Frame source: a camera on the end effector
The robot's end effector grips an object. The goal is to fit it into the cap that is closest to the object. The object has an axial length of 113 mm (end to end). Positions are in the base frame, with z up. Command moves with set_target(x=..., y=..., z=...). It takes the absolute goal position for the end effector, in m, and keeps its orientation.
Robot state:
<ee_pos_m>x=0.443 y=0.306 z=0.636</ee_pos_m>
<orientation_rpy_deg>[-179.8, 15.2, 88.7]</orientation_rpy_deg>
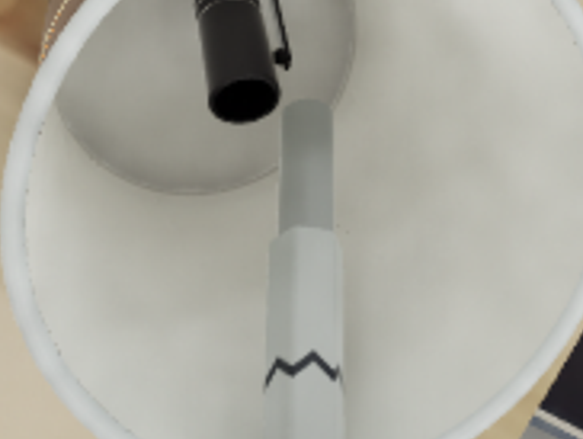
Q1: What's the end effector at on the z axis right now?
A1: 0.636 m
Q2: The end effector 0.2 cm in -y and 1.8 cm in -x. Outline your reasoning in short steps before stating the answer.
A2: Now at x=0.443 y=0.306 z=0.636
Move by x=-0.018 y=-0.002 z=0.000
x: 0.443 - 0.018 = 0.425
y: 0.306 - 0.002 = 0.304
z: 0.636 + 0.000 = 0.636
=> set_target(x=0.425, y=0.304, z=0.636)
